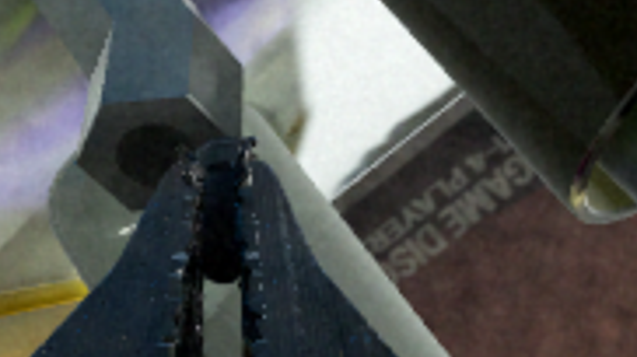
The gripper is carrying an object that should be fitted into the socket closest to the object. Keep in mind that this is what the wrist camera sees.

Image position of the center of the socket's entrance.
(157, 156)
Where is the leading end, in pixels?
(225, 164)
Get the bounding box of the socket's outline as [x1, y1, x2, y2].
[115, 124, 200, 188]
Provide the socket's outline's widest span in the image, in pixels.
85 px
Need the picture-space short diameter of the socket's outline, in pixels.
63 px
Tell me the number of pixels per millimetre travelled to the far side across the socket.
4.4
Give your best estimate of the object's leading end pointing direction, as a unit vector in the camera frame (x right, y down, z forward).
[-0.03, -0.55, 0.84]
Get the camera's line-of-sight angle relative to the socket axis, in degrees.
41°
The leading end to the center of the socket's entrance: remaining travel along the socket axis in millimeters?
10.2 mm
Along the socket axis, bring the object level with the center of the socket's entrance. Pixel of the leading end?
(227, 124)
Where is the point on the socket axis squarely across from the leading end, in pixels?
(153, 196)
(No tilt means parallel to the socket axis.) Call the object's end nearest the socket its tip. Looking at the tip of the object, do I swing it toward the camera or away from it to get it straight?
Toward
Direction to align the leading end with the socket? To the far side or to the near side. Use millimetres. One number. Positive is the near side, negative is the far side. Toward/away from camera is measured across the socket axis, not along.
-8.3
